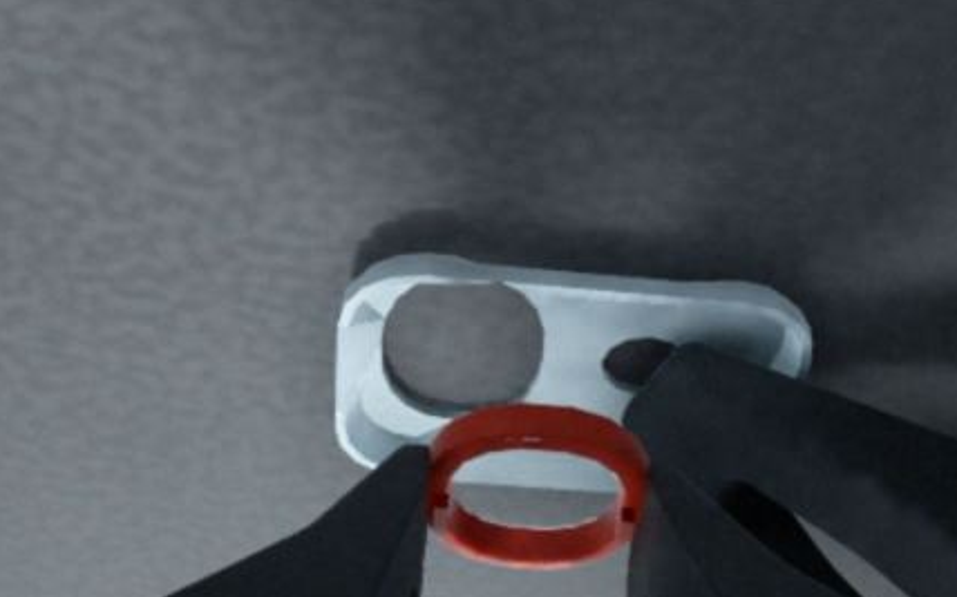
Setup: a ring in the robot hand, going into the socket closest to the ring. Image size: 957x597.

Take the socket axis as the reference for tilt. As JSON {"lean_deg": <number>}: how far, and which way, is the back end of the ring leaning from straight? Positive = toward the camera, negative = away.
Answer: {"lean_deg": -9}

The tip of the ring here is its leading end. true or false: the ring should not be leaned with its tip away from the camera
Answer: false

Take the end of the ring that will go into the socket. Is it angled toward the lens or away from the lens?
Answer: Toward the lens

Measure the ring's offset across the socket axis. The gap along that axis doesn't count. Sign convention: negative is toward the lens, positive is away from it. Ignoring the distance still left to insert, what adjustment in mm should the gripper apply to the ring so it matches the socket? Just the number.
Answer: 14.8

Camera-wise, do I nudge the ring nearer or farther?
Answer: farther

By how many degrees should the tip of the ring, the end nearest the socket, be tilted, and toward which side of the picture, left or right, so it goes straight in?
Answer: 2° to the left

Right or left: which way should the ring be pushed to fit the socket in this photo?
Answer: It should be pushed to the right.
